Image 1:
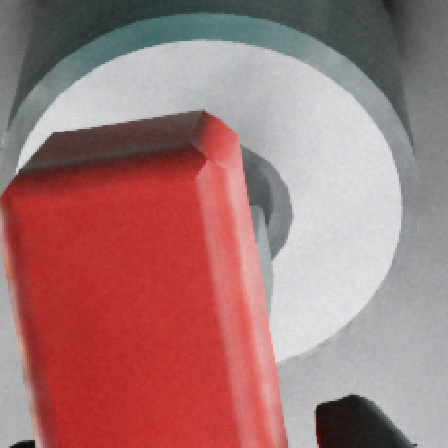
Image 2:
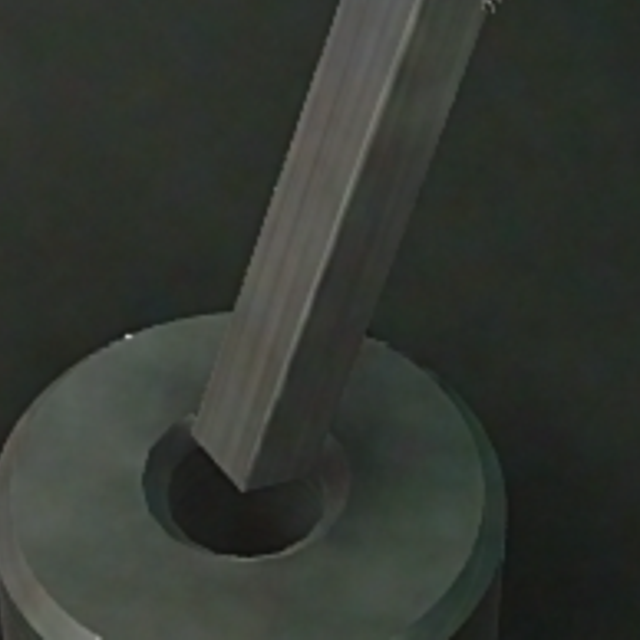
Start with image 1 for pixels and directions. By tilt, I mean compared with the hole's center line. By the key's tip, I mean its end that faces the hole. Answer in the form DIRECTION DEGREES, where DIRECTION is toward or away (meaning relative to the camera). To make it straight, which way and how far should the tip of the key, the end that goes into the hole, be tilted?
toward 20

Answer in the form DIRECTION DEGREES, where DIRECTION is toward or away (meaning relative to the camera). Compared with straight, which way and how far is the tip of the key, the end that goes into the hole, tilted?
away 20

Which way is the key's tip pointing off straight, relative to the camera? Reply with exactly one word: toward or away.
away

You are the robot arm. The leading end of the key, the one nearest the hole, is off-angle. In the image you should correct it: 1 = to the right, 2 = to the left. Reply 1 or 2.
2

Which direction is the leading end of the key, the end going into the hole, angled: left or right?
right

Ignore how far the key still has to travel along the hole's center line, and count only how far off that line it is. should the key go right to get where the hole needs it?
no

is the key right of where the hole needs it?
yes
